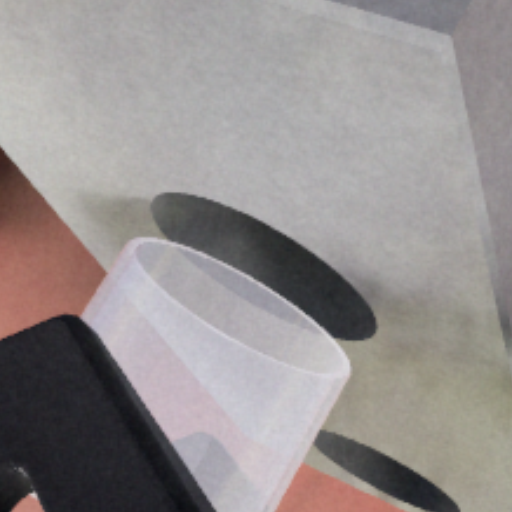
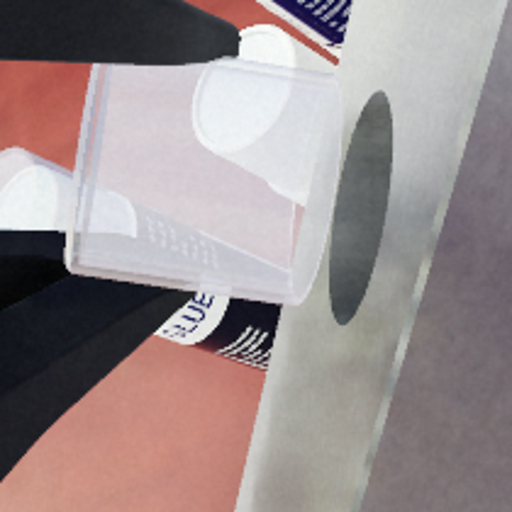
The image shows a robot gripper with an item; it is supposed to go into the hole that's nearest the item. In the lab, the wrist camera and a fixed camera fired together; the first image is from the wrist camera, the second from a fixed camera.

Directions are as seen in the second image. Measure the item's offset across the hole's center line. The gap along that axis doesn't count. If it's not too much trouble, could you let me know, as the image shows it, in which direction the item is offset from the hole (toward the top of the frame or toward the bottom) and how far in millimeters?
Toward the top of the frame, 1.1 mm

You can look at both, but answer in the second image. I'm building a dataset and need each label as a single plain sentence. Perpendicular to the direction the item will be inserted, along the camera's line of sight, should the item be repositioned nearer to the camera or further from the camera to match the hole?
It should be repositioned further from the camera.

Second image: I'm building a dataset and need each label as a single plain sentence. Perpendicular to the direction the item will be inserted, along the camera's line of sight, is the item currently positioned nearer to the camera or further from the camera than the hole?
It is positioned nearer to the camera.
